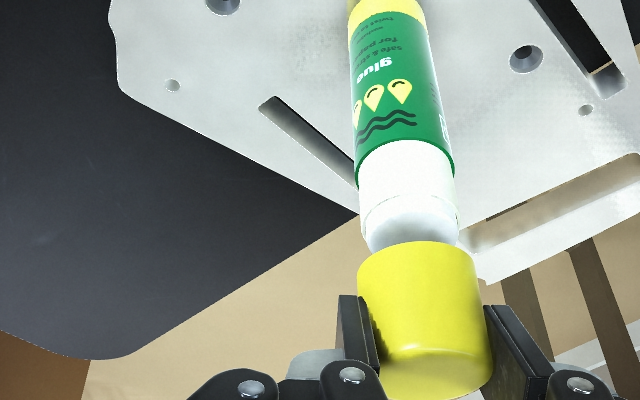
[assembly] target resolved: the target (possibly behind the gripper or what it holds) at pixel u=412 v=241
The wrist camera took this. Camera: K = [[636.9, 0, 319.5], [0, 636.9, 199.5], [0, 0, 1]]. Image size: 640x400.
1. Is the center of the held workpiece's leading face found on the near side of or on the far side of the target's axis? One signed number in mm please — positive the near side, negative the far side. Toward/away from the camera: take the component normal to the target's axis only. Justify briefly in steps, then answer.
Leading end at (415, 274), target at (412, 241)
Gap along the axis ≈ 6.9 mm
Pushed straight on, it lands at (413, 254)
Its miss has a component of 12.9 px to the far side
Scale that way ≈ 2.36 px/mm
Offset = 12.9 / 2.36 = 5.5 mm
=> -5.5
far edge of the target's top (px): (415, 269)
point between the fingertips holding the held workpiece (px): (418, 331)
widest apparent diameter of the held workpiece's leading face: 118 px
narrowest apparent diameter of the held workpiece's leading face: 63 px
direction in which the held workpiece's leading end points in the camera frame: [-0.01, -0.78, 0.63]
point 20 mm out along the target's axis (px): (420, 303)
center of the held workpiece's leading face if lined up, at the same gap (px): (415, 261)
